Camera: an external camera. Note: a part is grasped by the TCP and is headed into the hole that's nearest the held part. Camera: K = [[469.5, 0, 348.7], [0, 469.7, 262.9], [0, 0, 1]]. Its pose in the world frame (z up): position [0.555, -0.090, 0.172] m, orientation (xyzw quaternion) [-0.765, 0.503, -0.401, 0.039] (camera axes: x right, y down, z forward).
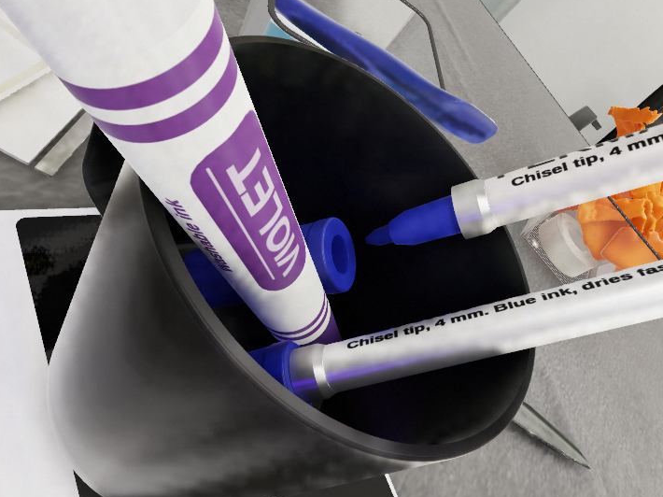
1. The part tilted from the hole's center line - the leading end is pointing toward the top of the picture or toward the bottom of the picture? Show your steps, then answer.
Leading end at (366, 240)
50 mm back along its center line: (592, 175)
If it were straight, that would be at (597, 199)
The difference has a component of 24.8 px toward the top of the picture
At about 5.04 px/mm, that's 24.8 / 5.04 = 4.9 mm
Its back end leans asin(4.9 / 50) = 6° that way, so its leading end points toward the bottom of the picture
Final answer: Down
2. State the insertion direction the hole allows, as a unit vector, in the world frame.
[0.00, 0.51, -0.86]
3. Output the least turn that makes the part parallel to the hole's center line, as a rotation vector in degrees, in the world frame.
[3, -4, -2]
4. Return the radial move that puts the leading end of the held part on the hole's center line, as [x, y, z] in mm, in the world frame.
[-0.3, -2.4, -1.4]
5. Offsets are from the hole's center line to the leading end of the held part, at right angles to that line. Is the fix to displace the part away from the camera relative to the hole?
Yes
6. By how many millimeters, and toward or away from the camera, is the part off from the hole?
1.7 mm toward the camera.
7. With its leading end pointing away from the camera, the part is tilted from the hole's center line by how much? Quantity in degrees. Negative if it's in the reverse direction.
-1
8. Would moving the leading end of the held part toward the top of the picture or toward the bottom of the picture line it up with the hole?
Down
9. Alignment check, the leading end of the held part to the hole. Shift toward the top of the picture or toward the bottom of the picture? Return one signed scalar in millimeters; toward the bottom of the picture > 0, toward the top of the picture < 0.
+2.2
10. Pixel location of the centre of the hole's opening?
(340, 254)
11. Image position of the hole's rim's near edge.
(332, 256)
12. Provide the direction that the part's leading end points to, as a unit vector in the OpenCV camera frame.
[-0.89, 0.24, 0.39]
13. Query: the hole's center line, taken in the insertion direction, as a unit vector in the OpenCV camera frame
[-0.90, 0.15, 0.40]
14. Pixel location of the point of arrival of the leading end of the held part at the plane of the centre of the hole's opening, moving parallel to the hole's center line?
(336, 246)
